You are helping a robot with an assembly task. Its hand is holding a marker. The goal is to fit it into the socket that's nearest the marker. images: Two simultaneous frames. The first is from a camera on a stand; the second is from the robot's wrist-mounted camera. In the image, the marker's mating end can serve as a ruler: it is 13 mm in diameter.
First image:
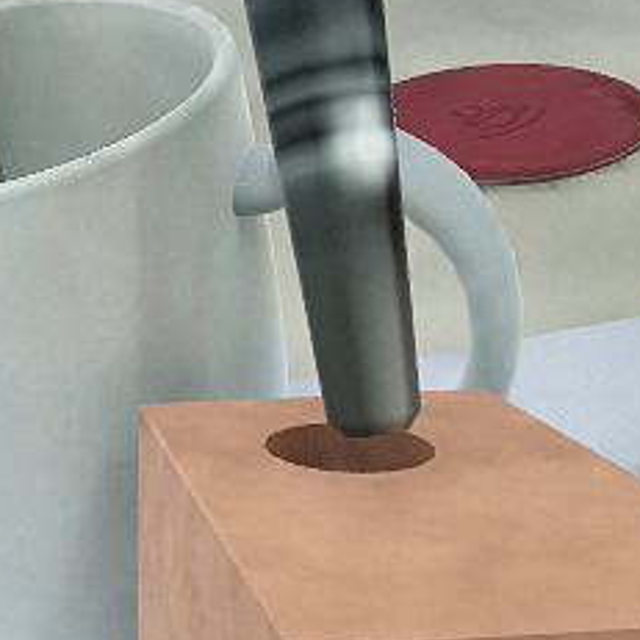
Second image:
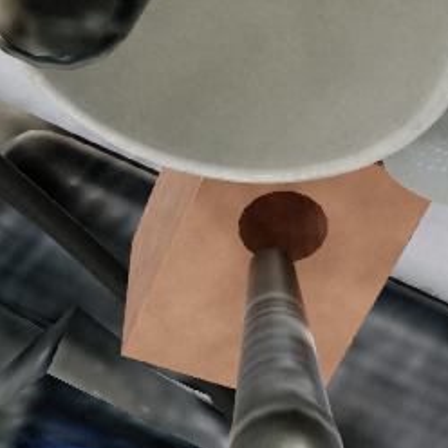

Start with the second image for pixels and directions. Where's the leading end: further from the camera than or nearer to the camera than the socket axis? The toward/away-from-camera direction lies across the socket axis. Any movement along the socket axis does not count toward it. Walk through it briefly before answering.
The second image: leading end at (271, 266), socket at (283, 227)
The first image: leading end at (376, 433), socket at (348, 446)
Let g be the gap along the axis, d the offset away from the second image's camera, and s the offset to the right in the second image
s ≈ -3.0 mm
In the second image it looks 8.0 mm out along the axis: 0.6 g + 0.8 d + 0.01 s = 8.0
In the first image it looks 1.5 mm out along the axis: 0.95 g - 0.21 d + 0.21 s = 1.5
Solving: g = 3.8 mm, d = 7.2 mm
Answer: further
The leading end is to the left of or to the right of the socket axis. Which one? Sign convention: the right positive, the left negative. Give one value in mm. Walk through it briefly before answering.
Leading end at (271, 266), socket at (283, 227)
Gap along the axis ≈ 3.9 mm
Pushed straight in, it lands at (270, 255)
Its miss has a component of 14.3 px to the left
Scale that way ≈ 4.71 px/mm
Offset = 14.3 / 4.71 = 3.0 mm
Answer: -3.0
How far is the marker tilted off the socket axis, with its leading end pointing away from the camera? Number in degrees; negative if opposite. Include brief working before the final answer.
Leading end at (271, 266)
50 mm back along its center line: (279, 376)
If it were straight, that would be at (281, 445)
The difference has a component of 60.0 px nearer to the camera
At about 4.2 px/mm, that's 60.0 / 4.2 = 14.3 mm
Its back end leans asin(14.3 / 50) = 17° that way, so its leading end points further from the camera
Answer: +17
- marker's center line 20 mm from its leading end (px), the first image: (349, 249)
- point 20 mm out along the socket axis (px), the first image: (358, 272)
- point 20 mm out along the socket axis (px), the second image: (287, 288)
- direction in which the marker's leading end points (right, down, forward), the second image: [0.07, -0.21, 0.97]
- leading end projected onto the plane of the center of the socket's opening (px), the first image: (374, 467)
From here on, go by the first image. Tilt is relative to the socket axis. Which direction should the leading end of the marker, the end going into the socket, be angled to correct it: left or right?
left
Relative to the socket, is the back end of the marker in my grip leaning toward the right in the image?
No
